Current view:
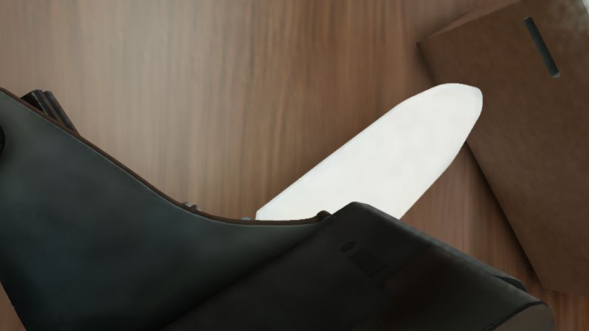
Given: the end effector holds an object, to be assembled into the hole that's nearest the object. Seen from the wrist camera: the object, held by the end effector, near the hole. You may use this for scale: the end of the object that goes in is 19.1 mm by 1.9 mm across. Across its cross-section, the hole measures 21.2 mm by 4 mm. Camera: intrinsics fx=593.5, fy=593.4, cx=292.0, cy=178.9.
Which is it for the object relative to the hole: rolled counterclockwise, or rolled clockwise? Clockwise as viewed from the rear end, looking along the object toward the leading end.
counterclockwise
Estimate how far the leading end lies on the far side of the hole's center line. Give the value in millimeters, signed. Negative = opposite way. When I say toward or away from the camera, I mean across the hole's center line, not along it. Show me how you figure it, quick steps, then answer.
Leading end at (480, 92), hole at (541, 47)
Gap along the axis ≈ 27.0 mm
Pushed straight in, it lands at (542, 50)
Its miss has a component of 1.3 px away from the camera
Scale that way ≈ 2.35 px/mm
Offset = 1.3 / 2.35 = 0.6 mm
So: 0.6
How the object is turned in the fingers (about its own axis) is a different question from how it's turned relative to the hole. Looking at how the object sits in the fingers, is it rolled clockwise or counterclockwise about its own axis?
counterclockwise
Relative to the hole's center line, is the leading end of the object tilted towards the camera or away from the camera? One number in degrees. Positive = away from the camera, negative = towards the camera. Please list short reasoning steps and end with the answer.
Leading end at (480, 92)
50 mm back along its center line: (363, 181)
If it were straight, that would be at (351, 180)
The difference has a component of 8.0 px towards the camera
At about 1.35 px/mm, that's 8.0 / 1.35 = 5.9 mm
Its rear end leans asin(5.9 / 50) = 7° that way, so its leading end points away from the camera
So: 7
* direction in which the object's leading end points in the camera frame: [0.75, -0.53, 0.39]
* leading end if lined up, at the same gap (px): (480, 90)
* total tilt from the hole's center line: 7°
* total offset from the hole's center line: 0.8 mm
